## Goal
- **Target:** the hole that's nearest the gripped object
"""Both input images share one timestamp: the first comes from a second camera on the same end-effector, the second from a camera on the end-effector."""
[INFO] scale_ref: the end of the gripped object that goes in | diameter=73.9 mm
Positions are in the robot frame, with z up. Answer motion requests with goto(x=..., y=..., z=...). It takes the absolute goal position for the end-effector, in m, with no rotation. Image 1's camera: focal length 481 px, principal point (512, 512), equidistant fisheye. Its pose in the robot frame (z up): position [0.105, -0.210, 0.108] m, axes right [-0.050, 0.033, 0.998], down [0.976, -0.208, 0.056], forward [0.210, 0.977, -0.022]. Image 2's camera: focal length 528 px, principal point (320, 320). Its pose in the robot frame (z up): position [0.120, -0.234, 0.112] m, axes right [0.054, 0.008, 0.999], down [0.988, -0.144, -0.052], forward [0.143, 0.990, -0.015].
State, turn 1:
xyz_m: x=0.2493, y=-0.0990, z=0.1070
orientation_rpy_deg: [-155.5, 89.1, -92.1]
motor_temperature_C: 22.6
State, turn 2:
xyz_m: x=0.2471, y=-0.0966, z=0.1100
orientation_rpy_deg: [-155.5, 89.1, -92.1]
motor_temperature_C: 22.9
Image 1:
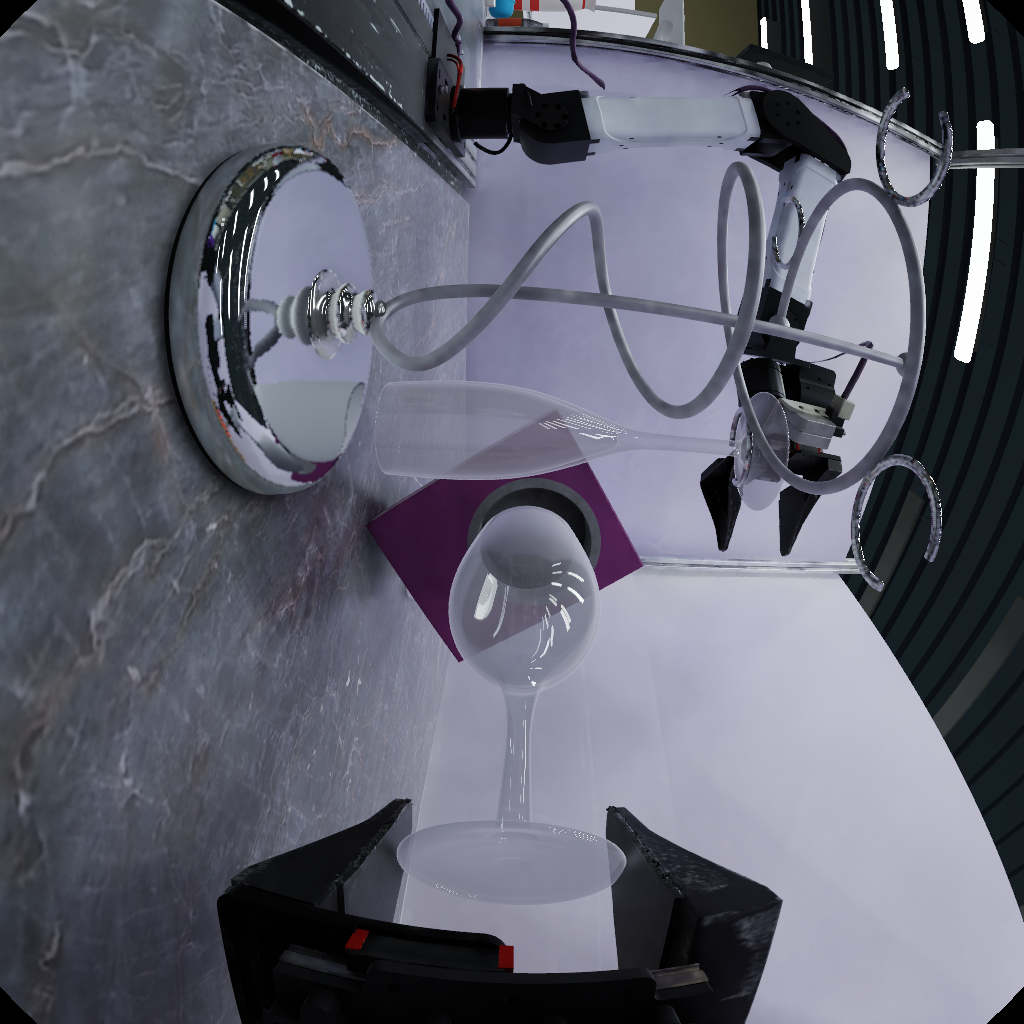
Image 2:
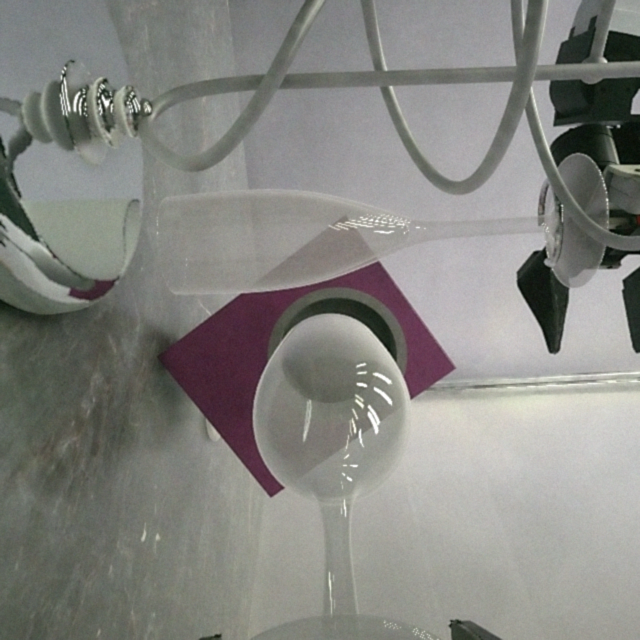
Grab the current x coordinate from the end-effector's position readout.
0.2471 m
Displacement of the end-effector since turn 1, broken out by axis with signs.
x=-0.0022, y=0.0024, z=0.0030
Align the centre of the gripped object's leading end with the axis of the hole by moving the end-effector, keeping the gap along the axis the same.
goto(x=0.2508, y=-0.0966, z=0.1148)
